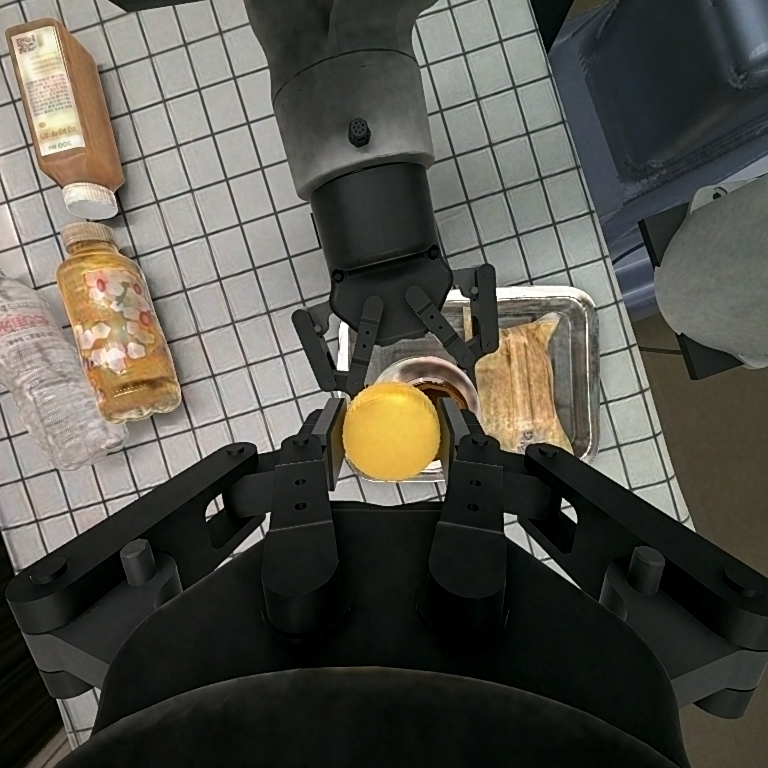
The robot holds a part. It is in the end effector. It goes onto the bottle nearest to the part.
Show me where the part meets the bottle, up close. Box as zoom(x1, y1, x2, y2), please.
zoom(270, 280, 560, 570)
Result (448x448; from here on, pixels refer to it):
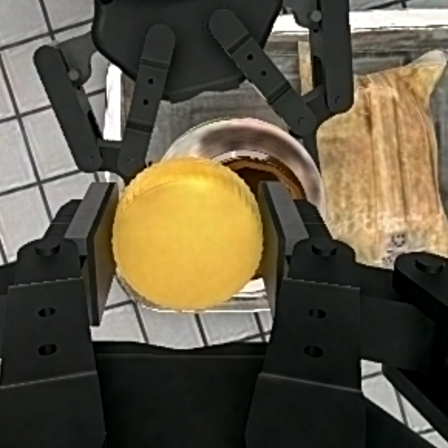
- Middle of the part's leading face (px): (187, 224)
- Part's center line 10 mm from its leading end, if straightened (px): (187, 229)
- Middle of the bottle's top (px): (248, 221)
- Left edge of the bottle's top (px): (188, 221)
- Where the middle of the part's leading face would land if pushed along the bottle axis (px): (187, 220)
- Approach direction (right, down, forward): [0.03, -0.03, 1.00]

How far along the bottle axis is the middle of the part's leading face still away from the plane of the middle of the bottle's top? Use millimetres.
Hard to tell when looking along the axis: about 0 to 10 mm. A look from the side would settle it.
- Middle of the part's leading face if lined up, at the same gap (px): (251, 224)

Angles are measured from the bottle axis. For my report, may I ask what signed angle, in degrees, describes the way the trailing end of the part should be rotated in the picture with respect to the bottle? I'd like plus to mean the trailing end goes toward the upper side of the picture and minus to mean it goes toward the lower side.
+17.9°
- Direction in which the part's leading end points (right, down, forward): [0.03, -0.34, 0.94]
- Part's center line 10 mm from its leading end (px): (187, 241)
